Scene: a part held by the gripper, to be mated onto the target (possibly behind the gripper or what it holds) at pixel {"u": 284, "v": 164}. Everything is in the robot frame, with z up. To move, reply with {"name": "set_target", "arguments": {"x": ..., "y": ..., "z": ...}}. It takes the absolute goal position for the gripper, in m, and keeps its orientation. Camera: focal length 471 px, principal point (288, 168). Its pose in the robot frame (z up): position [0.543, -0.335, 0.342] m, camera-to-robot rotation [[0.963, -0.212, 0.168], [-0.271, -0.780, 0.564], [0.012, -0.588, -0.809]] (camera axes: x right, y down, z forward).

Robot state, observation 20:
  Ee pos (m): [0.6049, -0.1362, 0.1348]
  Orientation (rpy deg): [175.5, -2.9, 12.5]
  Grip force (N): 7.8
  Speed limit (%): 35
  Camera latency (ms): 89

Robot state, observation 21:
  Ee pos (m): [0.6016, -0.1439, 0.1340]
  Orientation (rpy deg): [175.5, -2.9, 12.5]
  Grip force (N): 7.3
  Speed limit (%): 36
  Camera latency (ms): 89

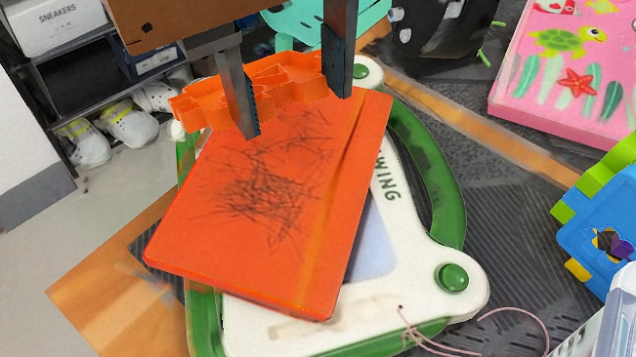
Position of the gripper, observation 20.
[0.6049, -0.1362, 0.1348]
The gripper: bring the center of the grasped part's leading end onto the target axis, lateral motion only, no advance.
{"name": "set_target", "arguments": {"x": 0.6148, "y": -0.1695, "z": 0.1340}}
